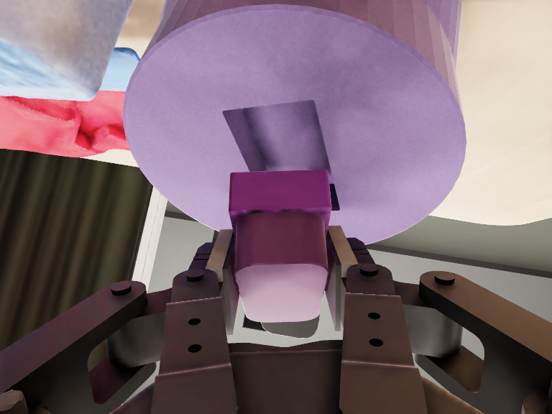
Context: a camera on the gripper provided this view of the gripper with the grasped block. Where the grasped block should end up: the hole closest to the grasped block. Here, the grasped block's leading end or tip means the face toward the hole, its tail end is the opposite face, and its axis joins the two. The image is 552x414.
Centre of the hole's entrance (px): [287, 166]
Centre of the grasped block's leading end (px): [279, 217]
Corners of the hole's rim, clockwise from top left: [221, 110], [313, 99], [340, 210], [268, 213]
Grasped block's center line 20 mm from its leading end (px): [281, 265]
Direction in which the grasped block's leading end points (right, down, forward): [-0.02, -0.86, 0.51]
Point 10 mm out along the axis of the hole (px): [284, 183]
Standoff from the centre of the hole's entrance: 0.0302 m
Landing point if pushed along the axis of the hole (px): [289, 160]
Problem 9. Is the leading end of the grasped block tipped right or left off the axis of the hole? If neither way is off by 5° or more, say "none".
Left
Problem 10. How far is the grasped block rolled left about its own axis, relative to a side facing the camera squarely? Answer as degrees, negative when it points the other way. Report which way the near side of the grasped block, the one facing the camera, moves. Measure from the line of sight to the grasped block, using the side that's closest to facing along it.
-0.4
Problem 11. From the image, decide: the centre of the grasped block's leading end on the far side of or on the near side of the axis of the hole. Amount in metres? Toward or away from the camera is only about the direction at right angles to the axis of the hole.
0.0038 m to the near side
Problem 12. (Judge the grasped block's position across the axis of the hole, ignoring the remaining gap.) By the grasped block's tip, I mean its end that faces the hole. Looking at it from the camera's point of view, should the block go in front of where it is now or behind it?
behind
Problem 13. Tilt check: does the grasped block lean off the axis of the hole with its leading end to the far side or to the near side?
Near side
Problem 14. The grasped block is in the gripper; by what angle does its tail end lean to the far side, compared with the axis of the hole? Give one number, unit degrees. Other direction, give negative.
4.7
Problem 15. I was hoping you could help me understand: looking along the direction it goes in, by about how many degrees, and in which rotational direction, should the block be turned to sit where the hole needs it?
14.5° counterclockwise
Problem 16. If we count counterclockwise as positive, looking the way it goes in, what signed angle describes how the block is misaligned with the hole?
-14.5°
